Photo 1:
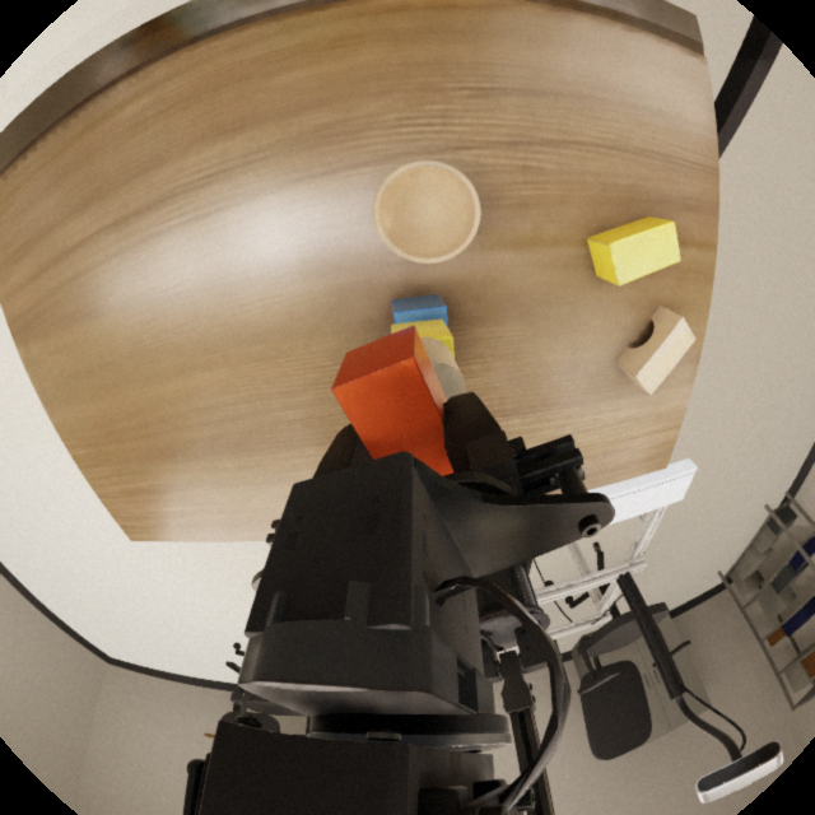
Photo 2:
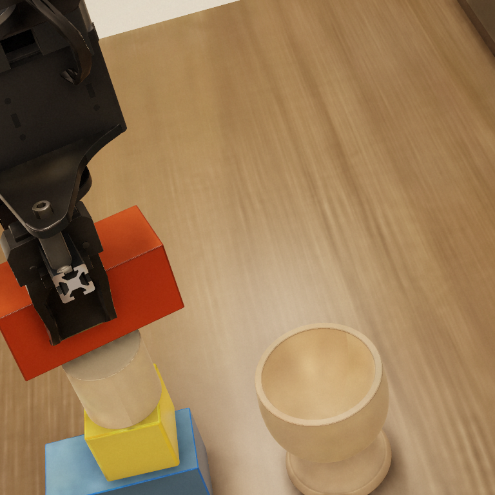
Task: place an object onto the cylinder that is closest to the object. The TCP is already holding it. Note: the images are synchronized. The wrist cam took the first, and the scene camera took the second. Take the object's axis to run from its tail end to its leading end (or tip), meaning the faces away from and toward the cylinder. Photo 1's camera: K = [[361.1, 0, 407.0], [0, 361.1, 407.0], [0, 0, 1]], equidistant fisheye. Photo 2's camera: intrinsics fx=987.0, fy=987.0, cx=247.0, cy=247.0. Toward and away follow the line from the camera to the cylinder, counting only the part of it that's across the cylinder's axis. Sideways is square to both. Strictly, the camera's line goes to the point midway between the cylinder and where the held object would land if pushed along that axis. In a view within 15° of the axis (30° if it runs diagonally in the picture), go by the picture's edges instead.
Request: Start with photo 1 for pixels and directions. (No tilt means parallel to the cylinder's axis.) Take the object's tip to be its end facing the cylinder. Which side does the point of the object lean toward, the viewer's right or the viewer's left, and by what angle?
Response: The viewer's right, 5°
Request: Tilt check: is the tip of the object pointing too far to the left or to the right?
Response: right
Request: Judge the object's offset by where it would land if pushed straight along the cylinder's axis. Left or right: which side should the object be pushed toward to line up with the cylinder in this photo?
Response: right
